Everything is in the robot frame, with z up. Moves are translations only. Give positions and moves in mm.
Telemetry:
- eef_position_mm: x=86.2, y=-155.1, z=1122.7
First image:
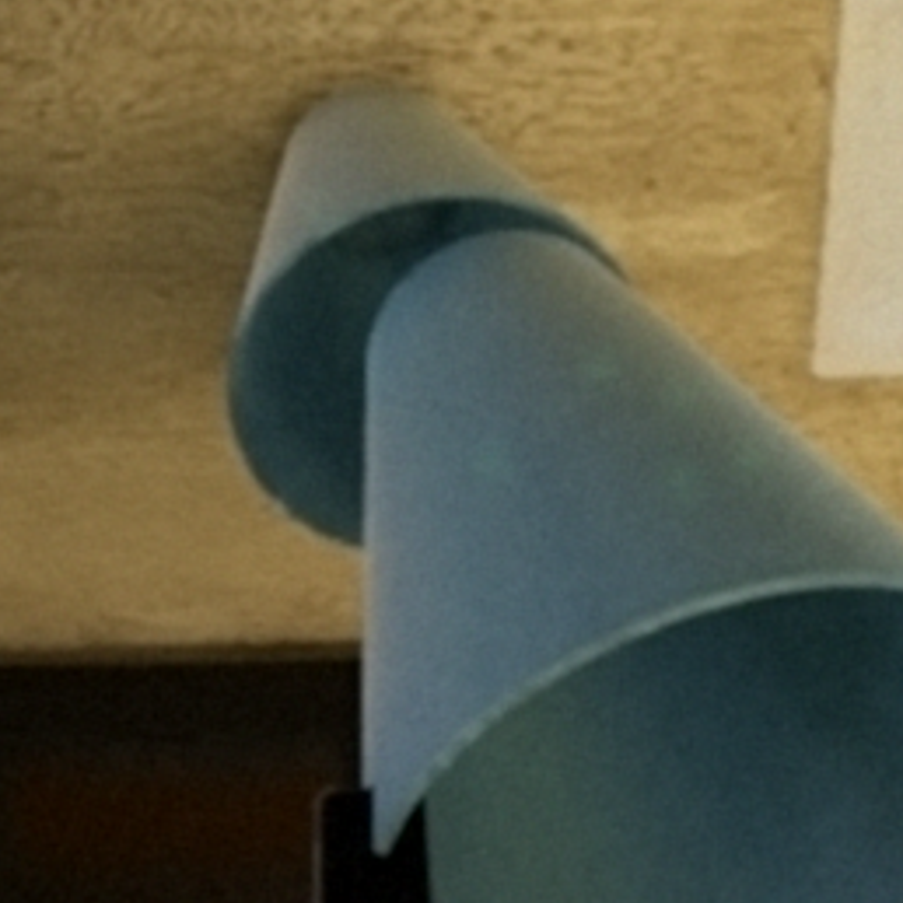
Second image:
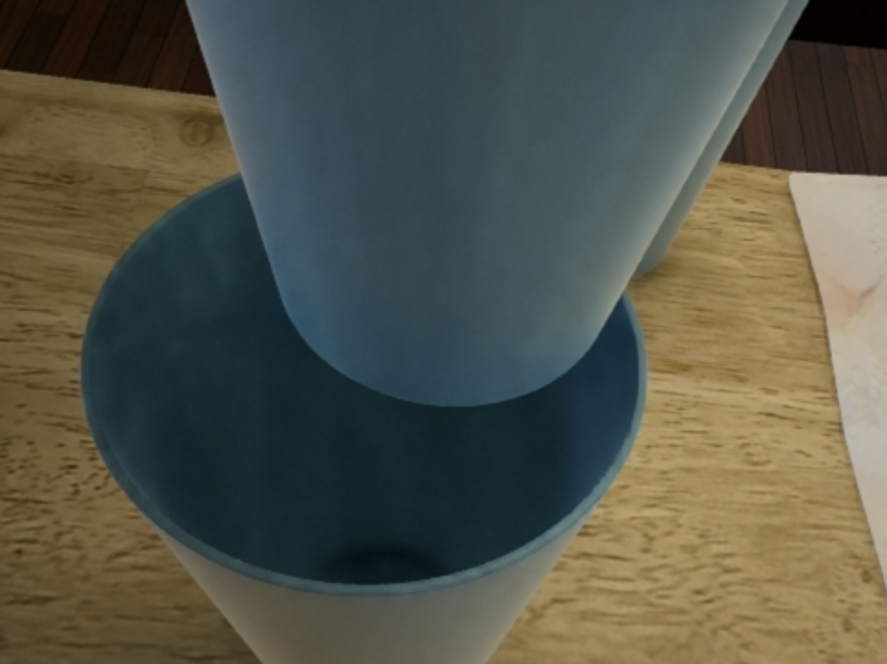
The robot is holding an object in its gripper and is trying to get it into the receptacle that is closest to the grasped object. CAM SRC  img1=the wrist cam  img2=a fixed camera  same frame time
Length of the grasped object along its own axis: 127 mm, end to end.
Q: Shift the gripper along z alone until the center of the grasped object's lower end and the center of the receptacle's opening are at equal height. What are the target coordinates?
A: x=86.2, y=-155.1, z=1119.6
